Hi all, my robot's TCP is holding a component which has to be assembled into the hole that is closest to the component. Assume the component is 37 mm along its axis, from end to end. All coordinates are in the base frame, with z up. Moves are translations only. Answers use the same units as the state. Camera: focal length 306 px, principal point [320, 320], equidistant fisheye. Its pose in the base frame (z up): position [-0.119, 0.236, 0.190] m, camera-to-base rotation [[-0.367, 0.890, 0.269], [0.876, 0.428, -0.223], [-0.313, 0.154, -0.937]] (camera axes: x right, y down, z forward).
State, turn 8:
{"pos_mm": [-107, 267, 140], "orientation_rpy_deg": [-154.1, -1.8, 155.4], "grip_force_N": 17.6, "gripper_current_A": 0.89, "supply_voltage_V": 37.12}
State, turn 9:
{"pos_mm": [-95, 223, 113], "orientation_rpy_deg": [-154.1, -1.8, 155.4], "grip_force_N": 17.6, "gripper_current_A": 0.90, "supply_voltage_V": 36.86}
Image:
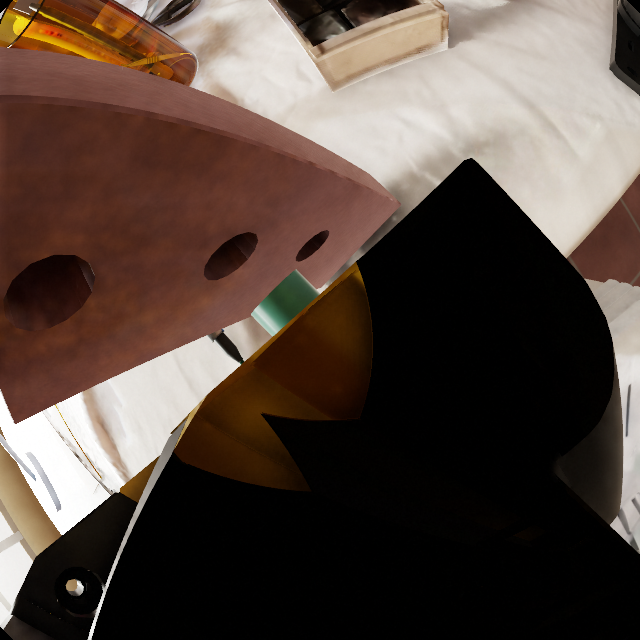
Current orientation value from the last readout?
[-154.1, -1.8, 155.4]
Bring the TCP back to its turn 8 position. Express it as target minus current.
[-12, 44, 27]
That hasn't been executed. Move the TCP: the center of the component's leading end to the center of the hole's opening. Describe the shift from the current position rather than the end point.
[-3, -15, -1]
